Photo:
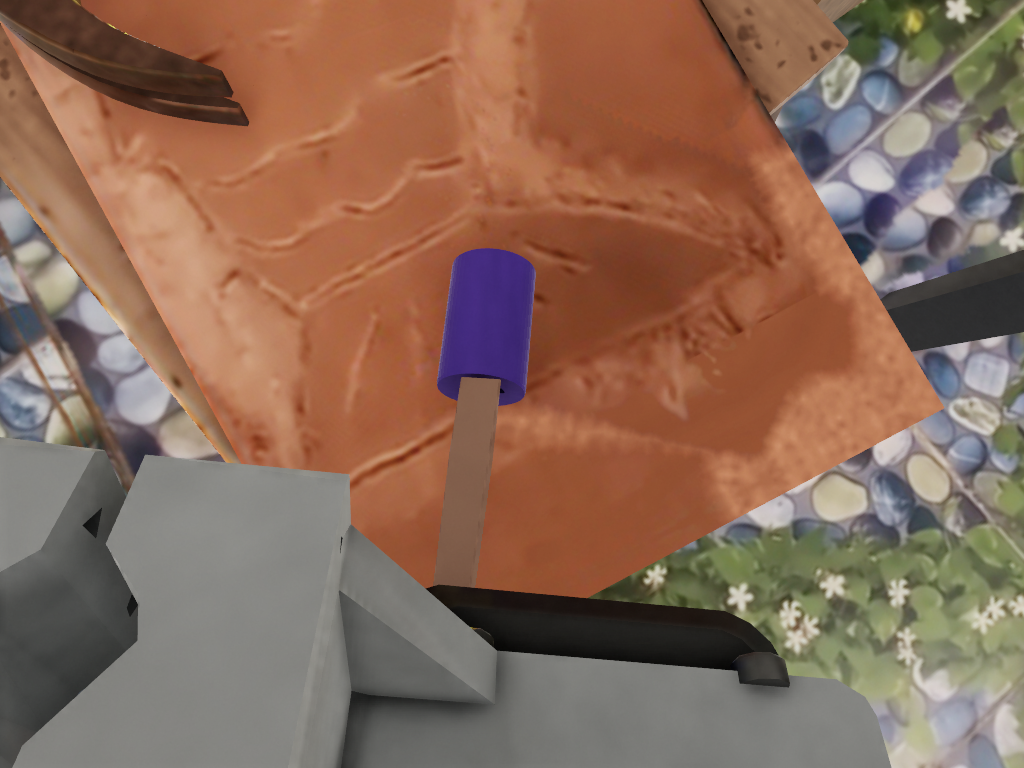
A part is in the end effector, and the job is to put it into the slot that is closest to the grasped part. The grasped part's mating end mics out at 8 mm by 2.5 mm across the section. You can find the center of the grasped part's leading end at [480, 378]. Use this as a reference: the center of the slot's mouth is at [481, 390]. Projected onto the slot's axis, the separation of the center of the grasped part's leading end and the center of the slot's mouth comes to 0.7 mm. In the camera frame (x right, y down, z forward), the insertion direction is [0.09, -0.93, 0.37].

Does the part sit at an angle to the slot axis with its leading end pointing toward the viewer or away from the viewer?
toward
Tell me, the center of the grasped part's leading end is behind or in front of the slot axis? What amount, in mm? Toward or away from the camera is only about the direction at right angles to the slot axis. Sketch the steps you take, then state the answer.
Leading end at [480, 378], slot at [481, 390]
Gap along the axis ≈ 0.7 mm
Pushed straight in, it lands at [481, 375]
Its miss has a component of 15.5 px toward the viewer
Scale that way ≈ 1.86 px/mm
Offset = 15.5 / 1.86 = 8.3 mm
So: in front, 8.3 mm
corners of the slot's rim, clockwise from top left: [456, 388], [499, 386], [505, 393], [463, 395]
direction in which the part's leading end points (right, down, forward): [0.12, -0.97, 0.20]
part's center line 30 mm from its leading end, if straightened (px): [463, 536]
